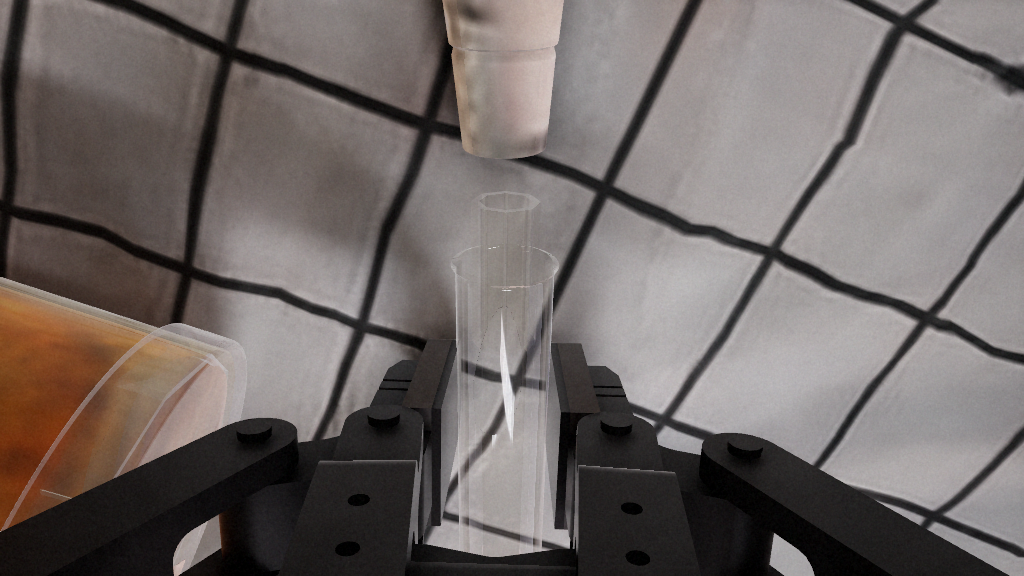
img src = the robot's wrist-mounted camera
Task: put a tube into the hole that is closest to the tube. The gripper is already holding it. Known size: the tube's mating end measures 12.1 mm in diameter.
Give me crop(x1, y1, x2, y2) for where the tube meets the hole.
crop(400, 60, 730, 390)
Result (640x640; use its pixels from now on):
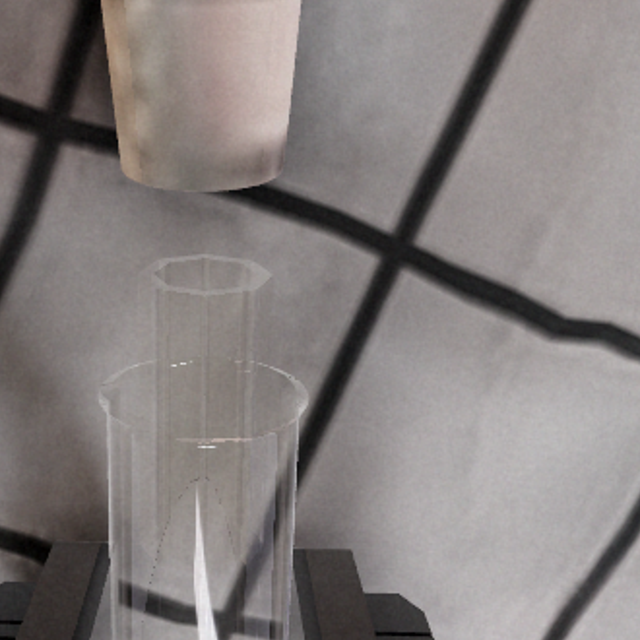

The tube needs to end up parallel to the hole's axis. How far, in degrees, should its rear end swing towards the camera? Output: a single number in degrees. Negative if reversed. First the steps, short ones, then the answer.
Leading end at (205, 274)
30 mm back along its center line: (201, 548)
If it were straight, that would be at (207, 545)
The difference has a component of 3.3 px nearer to the camera
At about 4.79 px/mm, that's 3.3 / 4.79 = 0.7 mm
Its rear end leans asin(0.7 / 30) = 1° that way, so its leading end points further from the camera
=> -1

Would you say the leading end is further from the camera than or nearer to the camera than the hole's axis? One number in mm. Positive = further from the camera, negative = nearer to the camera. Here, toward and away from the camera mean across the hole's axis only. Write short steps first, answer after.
Leading end at (205, 274), hole at (202, 170)
Gap along the axis ≈ 10.5 mm
Pushed straight in, it lands at (204, 166)
Its miss has a component of 4.5 px further from the camera
Scale that way ≈ 2.87 px/mm
Offset = 4.5 / 2.87 = 1.6 mm
=> 1.6

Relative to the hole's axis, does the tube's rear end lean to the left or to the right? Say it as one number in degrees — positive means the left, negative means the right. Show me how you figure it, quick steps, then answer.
Leading end at (205, 274)
30 mm back along its center line: (201, 548)
If it were straight, that would be at (207, 545)
The difference has a component of 6.4 px to the left
At about 9.53 px/mm, that's 6.4 / 9.53 = 0.7 mm
Its rear end leans asin(0.7 / 30) = 1° that way, so its leading end points to the right
=> 1

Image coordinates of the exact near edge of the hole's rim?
(202, 190)

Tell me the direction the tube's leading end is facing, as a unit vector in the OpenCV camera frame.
[0.02, -0.91, -0.42]
